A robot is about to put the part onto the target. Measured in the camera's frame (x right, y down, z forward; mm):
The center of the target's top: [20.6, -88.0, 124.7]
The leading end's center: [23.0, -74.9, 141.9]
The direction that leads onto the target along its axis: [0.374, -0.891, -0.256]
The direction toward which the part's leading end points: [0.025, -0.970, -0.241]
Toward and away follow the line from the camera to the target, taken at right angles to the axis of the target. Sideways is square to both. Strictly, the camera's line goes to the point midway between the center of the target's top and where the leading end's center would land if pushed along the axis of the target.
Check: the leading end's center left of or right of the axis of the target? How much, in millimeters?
right, 8.3 mm
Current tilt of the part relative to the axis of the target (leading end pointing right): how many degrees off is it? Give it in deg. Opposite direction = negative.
-20.6
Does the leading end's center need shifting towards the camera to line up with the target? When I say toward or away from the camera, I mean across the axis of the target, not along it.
yes
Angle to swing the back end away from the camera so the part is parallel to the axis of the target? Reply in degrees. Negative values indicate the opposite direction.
1.6
